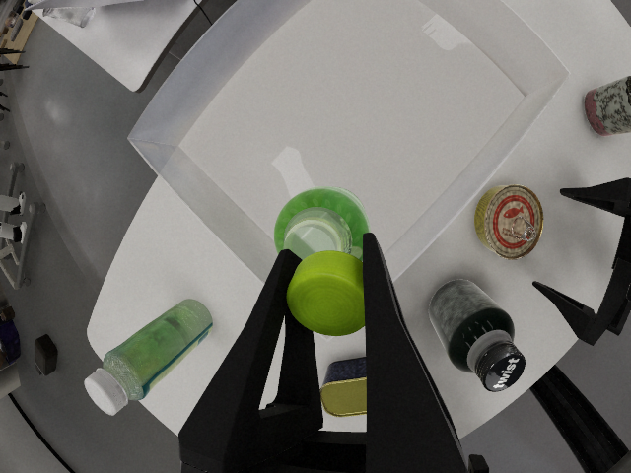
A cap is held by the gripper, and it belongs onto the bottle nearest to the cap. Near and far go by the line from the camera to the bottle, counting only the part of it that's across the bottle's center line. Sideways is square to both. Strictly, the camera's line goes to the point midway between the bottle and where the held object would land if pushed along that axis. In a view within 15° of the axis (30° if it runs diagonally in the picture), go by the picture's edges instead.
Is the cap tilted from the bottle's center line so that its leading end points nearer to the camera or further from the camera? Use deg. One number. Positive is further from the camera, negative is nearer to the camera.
-18.5
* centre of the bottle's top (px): [308, 253]
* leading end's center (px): [334, 286]
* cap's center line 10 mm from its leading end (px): [329, 304]
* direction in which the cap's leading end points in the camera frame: [0.24, -0.46, 0.86]
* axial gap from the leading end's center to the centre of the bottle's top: 3.14 cm
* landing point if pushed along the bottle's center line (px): [339, 263]
